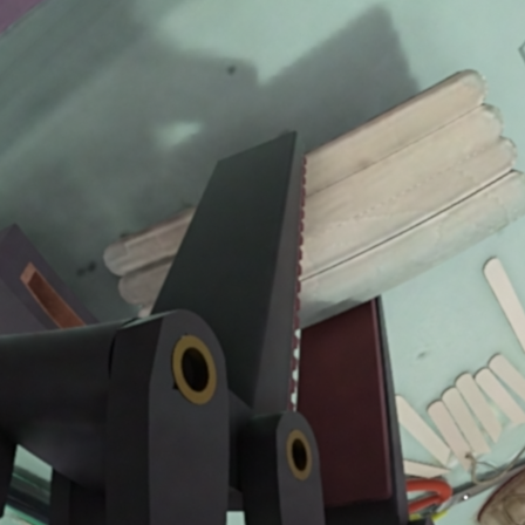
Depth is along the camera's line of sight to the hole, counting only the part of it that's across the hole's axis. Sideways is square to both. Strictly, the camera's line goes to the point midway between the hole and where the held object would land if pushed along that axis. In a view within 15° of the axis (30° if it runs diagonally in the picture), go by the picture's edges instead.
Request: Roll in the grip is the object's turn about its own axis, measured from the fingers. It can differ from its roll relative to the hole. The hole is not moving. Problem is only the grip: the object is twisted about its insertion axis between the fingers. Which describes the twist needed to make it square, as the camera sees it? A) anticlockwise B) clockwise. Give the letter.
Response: A
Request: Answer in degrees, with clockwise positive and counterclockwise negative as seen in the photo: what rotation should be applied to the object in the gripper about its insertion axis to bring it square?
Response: -20°
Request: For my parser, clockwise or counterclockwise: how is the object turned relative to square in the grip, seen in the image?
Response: clockwise
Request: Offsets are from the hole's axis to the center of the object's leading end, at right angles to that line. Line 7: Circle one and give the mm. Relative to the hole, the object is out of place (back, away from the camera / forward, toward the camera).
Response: Back, away from the camera, 12.7 mm
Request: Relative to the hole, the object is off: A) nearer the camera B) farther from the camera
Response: B
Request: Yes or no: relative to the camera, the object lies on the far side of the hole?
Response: Yes
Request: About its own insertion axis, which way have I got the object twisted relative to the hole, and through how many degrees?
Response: Clockwise, through 17 degrees.
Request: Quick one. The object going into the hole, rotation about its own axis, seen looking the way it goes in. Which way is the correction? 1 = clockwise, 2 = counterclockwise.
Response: 2
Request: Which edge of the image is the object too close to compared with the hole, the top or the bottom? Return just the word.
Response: top
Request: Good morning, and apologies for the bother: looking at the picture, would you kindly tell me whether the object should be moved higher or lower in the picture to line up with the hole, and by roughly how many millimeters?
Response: Lower, by 2.4 mm
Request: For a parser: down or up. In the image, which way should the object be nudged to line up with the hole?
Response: down
